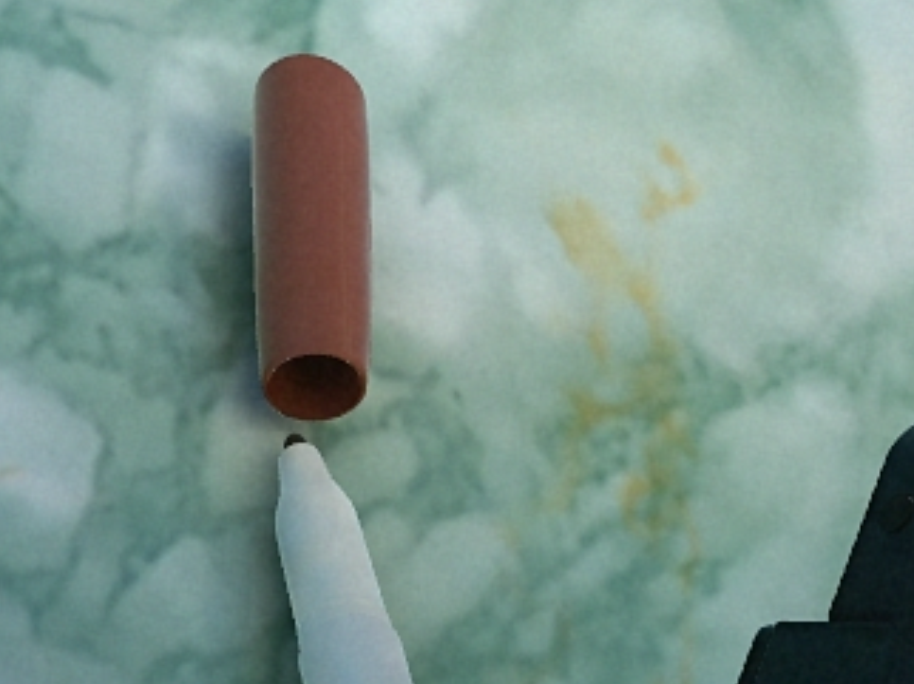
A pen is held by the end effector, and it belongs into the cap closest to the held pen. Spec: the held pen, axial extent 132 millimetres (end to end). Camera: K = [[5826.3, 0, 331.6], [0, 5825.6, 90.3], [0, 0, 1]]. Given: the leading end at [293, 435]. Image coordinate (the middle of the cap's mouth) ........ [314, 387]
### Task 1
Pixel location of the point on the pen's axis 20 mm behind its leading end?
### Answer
[327, 566]
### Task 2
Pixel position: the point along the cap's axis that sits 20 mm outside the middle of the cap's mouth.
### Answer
[316, 538]
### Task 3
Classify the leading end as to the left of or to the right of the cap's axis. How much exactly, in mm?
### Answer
2.2 mm left
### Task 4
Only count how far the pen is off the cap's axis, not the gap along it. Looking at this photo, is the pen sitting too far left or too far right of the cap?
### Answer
It's sitting too far left.
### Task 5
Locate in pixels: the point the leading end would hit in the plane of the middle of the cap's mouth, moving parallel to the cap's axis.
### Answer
[293, 417]
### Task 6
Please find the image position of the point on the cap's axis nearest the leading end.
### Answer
[314, 405]
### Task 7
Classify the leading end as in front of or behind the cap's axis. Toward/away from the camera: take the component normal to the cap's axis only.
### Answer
Behind
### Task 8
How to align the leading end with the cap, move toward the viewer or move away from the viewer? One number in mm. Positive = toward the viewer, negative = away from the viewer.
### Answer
4.4
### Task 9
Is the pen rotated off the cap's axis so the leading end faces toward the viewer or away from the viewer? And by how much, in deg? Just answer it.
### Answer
7.7 deg away
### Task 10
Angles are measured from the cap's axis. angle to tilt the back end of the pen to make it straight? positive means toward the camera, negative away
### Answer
-7.7°
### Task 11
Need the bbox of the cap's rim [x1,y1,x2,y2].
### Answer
[267, 355, 361, 418]
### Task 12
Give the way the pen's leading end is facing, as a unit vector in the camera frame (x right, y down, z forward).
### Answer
[-0.17, -0.58, 0.79]
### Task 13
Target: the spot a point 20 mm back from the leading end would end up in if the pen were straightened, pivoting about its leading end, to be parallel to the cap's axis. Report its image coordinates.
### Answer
[295, 588]
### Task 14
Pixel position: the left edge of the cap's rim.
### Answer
[267, 387]
